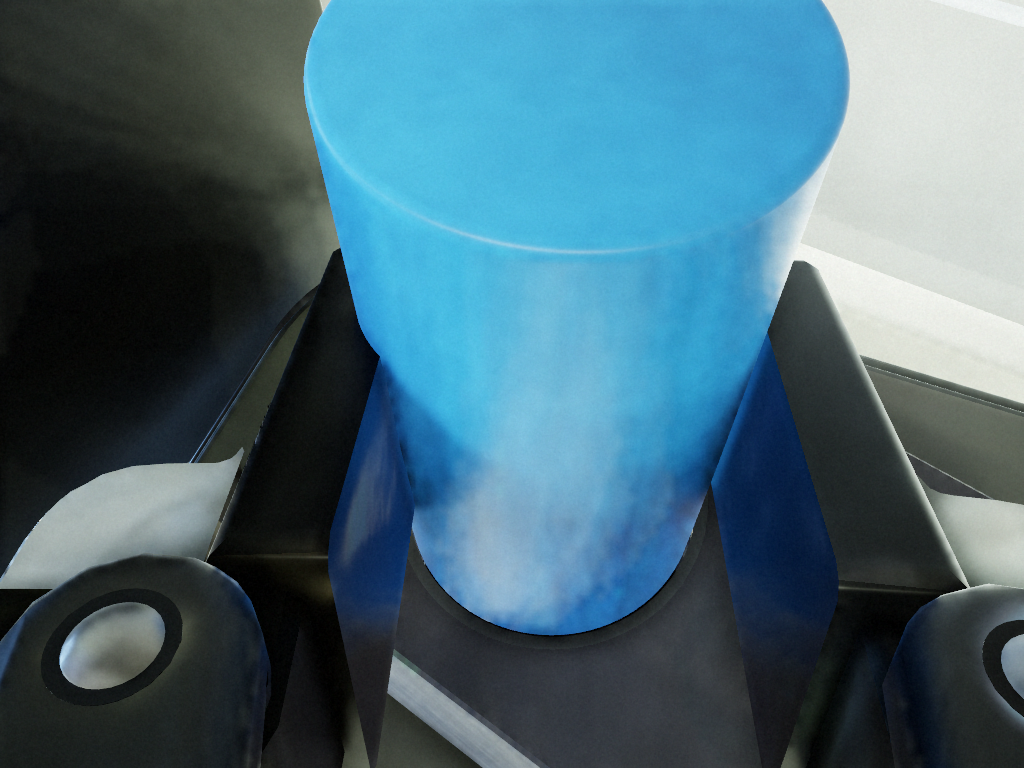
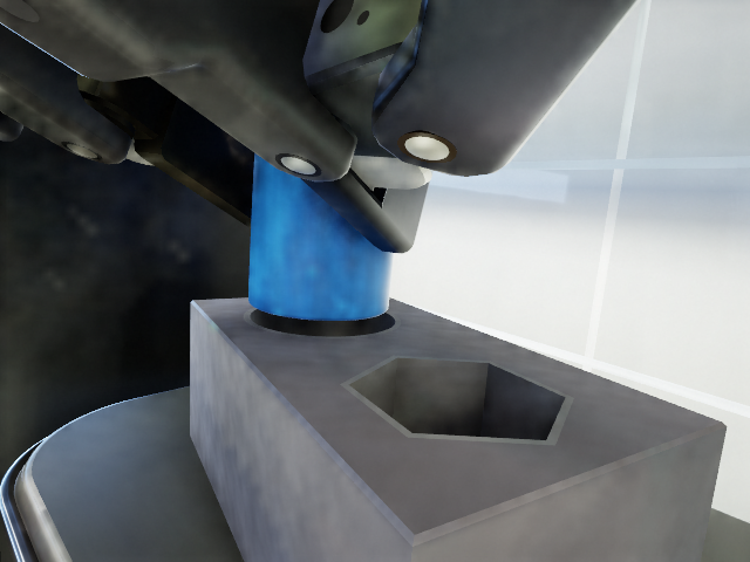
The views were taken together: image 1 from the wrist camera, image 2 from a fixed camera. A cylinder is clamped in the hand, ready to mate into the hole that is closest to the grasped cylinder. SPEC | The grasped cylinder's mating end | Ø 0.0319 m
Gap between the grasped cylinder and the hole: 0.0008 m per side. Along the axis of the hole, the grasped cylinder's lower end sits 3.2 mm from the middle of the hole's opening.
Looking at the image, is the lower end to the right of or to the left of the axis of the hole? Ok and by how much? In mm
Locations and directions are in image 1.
0.1 mm left

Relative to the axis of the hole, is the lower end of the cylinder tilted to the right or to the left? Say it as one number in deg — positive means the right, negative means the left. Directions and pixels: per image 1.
-1

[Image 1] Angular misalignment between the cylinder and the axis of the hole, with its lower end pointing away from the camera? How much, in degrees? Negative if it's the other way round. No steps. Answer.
-1

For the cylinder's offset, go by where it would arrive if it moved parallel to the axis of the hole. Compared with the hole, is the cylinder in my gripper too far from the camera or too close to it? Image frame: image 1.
It's too close to the camera.

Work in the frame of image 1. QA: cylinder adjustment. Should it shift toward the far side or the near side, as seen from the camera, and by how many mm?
Far side, 2.0 mm
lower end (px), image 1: (551, 499)
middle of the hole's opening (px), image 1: (552, 494)
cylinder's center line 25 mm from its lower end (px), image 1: (557, 381)
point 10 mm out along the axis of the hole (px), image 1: (553, 455)
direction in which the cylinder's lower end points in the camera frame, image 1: [0.01, 0.53, 0.85]
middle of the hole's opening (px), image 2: (323, 316)
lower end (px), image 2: (319, 304)
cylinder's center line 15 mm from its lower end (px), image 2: (323, 239)
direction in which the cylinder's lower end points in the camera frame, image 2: [-0.08, 0.98, 0.16]
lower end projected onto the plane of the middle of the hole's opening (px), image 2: (318, 318)
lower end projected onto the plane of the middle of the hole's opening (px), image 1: (551, 510)

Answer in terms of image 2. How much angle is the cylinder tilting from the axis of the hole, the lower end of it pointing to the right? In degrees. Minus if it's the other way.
-1
